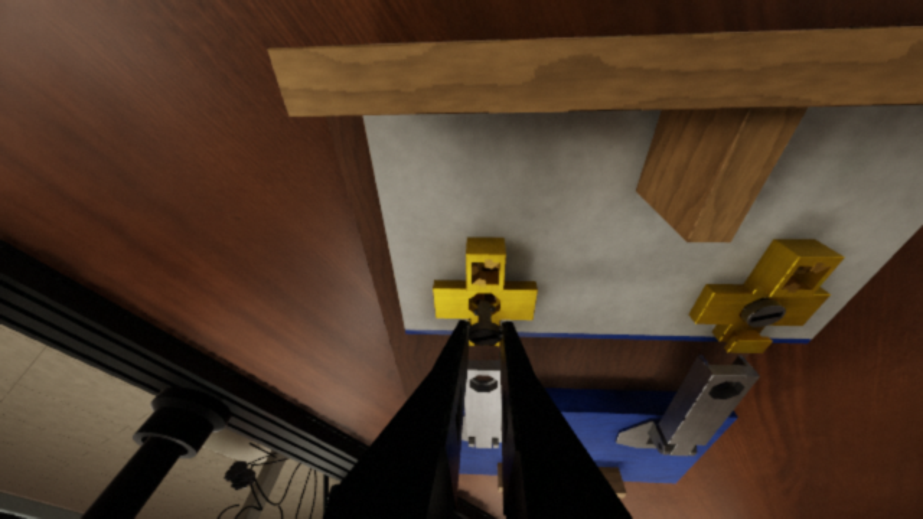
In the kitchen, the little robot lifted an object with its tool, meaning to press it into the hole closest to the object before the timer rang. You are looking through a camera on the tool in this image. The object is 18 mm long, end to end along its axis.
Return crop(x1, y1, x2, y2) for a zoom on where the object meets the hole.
crop(430, 210, 580, 360)
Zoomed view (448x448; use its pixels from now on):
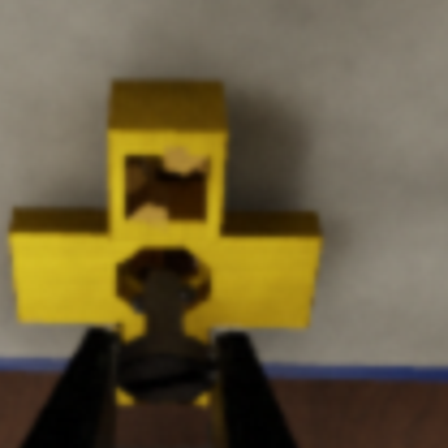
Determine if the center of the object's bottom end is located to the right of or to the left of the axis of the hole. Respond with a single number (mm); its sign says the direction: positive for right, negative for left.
0.0
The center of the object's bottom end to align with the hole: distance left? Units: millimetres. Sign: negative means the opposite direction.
0.0
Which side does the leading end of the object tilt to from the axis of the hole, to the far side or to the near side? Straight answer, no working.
Near side
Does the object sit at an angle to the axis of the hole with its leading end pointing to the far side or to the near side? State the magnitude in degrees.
Near side, 12°
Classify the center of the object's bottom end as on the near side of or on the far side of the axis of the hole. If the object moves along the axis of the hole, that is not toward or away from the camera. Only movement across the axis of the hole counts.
Near side
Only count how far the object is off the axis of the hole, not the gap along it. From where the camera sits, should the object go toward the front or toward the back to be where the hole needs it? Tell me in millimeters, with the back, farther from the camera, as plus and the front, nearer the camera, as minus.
+1.9 mm
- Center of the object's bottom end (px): [162, 275]
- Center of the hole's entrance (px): [163, 282]
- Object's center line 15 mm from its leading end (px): [164, 361]
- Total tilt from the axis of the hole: 12°
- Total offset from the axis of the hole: 1.9 mm
